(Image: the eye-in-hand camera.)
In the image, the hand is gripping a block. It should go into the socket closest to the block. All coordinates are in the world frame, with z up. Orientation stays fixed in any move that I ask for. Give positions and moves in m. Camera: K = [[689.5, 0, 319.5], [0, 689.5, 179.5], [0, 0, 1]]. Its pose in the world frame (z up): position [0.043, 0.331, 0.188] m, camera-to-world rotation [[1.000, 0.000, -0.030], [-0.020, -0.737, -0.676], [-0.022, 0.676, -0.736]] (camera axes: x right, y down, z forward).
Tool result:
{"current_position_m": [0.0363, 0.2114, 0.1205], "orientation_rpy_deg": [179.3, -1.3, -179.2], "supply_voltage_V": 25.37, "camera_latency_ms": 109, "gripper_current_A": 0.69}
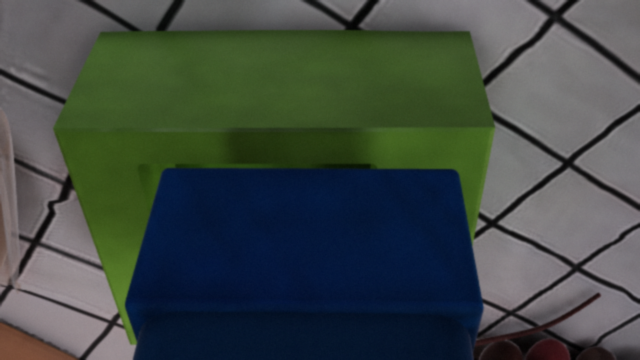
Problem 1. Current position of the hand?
[0.0363, 0.2114, 0.1205]
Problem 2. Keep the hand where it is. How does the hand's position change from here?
[0.0000, 0.0000, 0.0000]
